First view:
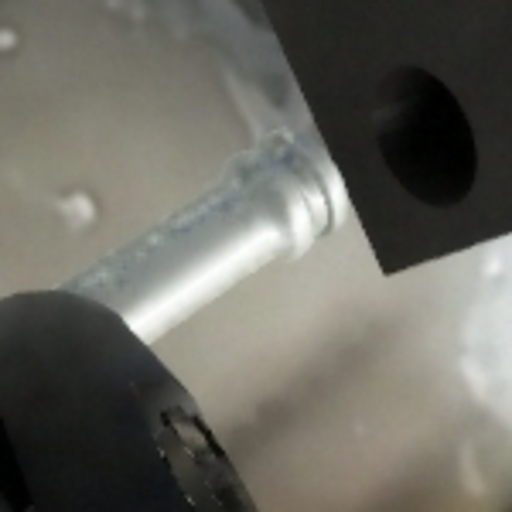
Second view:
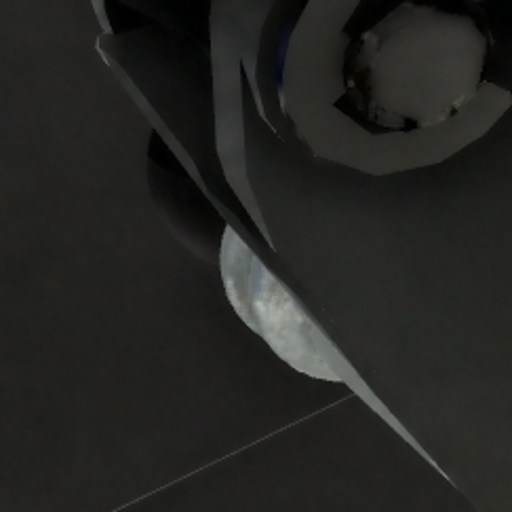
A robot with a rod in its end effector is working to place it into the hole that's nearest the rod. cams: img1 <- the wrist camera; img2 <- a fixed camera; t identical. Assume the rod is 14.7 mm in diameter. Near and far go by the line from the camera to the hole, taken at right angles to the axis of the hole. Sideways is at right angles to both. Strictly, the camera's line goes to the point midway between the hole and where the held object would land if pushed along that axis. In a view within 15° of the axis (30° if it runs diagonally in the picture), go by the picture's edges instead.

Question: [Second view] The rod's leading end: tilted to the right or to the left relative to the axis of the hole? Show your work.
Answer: Leading end at (308, 245)
10 mm back along its center line: (364, 291)
If it were straight, that would be at (336, 296)
The difference has a component of 26.8 px to the right
At about 14.5 px/mm, that's 26.8 / 14.5 = 1.8 mm
Its rear end leans asin(1.8 / 10) = 10° that way, so its leading end points to the left
Answer: Left

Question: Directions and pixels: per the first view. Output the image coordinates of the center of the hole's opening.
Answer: (421, 136)

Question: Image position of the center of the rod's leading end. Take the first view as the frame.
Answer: (311, 175)

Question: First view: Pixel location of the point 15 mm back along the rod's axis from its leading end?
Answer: (220, 235)

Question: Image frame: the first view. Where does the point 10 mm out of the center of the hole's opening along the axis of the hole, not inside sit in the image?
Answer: (365, 158)

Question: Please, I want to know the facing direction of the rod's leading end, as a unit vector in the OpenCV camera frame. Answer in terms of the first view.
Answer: [0.79, -0.41, 0.46]

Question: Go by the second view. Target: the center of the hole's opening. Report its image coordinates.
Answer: (268, 160)

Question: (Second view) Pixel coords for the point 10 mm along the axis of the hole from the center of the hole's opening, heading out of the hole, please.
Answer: (291, 202)

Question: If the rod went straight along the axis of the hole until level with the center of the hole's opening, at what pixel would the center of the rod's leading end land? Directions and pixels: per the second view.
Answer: (263, 162)

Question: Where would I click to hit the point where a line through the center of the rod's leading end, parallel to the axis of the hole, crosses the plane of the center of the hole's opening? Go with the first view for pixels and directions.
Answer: (420, 133)
